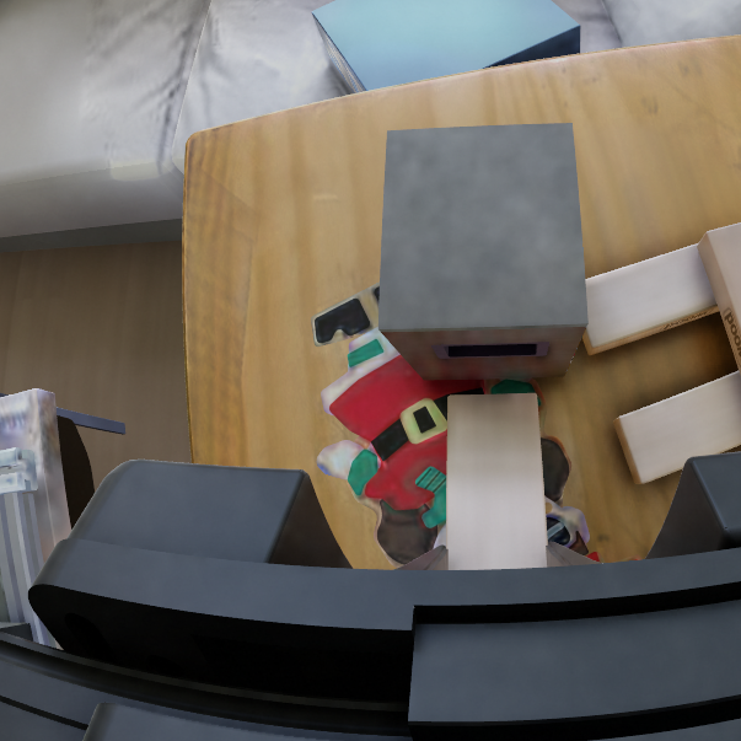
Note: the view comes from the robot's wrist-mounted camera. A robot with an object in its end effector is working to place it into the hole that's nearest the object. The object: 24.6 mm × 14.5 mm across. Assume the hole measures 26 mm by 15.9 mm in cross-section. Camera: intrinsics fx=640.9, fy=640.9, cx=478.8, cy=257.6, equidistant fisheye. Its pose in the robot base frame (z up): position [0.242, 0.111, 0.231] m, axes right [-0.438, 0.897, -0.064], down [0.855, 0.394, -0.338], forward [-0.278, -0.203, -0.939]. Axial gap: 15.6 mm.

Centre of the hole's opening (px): (491, 350)
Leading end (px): (492, 405)
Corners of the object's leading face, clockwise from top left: (447, 393), (537, 391), (534, 416), (450, 419)
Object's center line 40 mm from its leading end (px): (496, 540)
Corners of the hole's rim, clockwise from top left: (442, 346), (537, 343), (536, 354), (448, 357)
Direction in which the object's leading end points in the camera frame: [-0.02, -0.73, 0.68]
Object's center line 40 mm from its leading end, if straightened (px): (494, 546)
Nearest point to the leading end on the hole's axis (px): (492, 404)
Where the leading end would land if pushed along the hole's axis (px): (491, 352)
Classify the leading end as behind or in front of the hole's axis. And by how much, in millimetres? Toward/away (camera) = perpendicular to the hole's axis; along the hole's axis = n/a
Behind, 2.3 mm
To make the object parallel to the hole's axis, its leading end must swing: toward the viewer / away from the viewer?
Toward
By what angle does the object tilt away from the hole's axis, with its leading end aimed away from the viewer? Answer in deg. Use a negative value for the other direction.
23
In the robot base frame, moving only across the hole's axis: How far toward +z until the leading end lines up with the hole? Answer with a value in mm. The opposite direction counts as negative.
2.3
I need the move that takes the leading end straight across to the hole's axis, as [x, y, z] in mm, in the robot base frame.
[0.0, 0.1, 2.3]
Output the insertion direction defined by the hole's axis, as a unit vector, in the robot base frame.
[-0.89, -0.45, 0.00]
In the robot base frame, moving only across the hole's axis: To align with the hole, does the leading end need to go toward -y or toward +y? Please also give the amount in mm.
+y, 0.1 mm
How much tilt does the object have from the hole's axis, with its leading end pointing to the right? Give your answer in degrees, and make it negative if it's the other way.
-1
